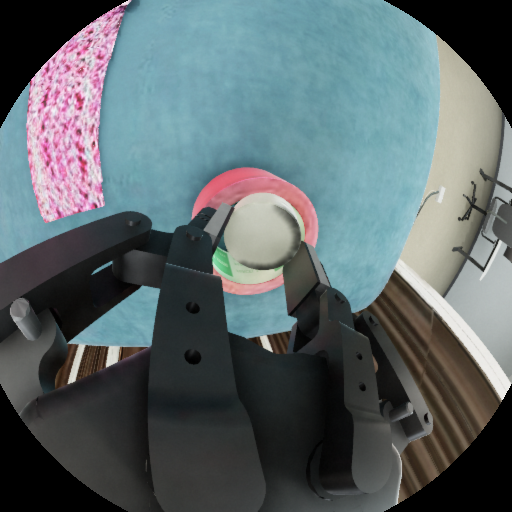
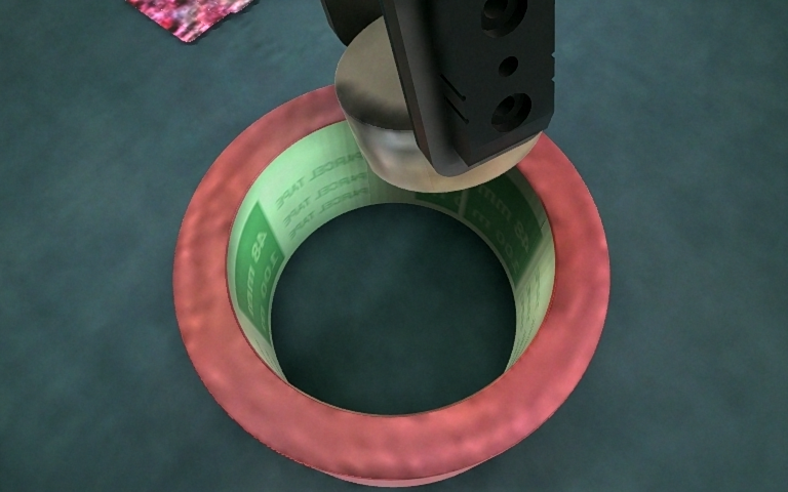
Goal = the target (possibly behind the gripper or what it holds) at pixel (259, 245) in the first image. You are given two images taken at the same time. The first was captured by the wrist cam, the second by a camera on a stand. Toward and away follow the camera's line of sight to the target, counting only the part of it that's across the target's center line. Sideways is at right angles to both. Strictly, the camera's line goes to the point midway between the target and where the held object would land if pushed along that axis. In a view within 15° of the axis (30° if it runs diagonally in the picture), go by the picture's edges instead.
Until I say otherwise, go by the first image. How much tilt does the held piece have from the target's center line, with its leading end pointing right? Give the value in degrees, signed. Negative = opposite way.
+16

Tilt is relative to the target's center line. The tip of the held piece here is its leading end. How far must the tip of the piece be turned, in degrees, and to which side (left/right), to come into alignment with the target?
16 degrees, left

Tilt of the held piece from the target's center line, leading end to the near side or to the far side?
far side

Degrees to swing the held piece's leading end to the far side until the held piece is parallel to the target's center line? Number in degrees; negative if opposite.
-9

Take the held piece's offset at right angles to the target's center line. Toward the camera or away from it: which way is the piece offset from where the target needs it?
Toward

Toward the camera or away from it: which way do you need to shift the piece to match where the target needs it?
Away
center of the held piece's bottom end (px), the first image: (263, 225)
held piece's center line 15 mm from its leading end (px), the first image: (262, 237)
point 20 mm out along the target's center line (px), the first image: (267, 260)
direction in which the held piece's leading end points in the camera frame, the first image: [0.06, -0.56, 0.83]
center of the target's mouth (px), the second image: (390, 246)
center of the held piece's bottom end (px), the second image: (450, 122)
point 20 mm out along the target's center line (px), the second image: (388, 204)
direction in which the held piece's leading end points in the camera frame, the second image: [0.26, 0.57, 0.78]
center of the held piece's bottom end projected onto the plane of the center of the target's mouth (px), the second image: (444, 166)
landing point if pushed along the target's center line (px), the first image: (255, 214)

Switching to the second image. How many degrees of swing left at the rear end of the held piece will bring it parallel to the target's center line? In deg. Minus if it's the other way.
-15
